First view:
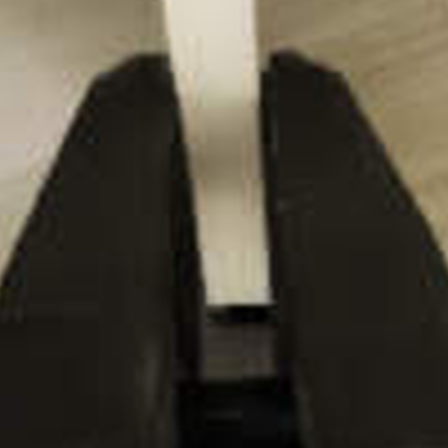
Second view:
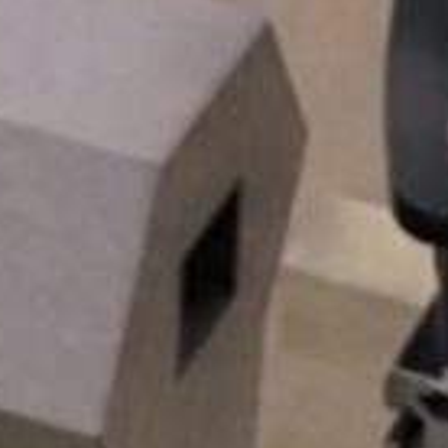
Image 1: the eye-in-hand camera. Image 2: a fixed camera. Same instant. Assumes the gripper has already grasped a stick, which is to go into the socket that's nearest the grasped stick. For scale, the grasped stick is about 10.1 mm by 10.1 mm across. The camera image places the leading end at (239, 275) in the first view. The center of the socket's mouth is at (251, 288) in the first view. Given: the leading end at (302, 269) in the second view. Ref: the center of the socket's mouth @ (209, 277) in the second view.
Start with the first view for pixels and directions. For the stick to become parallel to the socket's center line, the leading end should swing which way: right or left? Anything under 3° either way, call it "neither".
neither
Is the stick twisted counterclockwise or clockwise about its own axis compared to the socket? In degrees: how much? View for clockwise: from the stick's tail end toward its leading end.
Counterclockwise, 4°
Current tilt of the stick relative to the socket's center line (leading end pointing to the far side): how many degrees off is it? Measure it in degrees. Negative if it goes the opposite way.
1
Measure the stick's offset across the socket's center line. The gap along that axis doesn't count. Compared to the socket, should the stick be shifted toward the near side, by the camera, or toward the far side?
Toward the far side, 3 mm.
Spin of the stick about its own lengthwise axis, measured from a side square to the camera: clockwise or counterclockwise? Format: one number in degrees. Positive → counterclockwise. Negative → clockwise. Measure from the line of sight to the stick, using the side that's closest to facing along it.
-4
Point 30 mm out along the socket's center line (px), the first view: (236, 170)
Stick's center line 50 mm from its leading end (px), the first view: (214, 38)
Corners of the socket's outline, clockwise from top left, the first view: (220, 257), (285, 258), (285, 322), (215, 320)
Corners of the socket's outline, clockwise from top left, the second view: (238, 186), (233, 292), (180, 369), (184, 262)
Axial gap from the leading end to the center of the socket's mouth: 0.8 cm
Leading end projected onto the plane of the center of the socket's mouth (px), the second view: (216, 244)
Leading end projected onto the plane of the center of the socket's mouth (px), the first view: (243, 304)
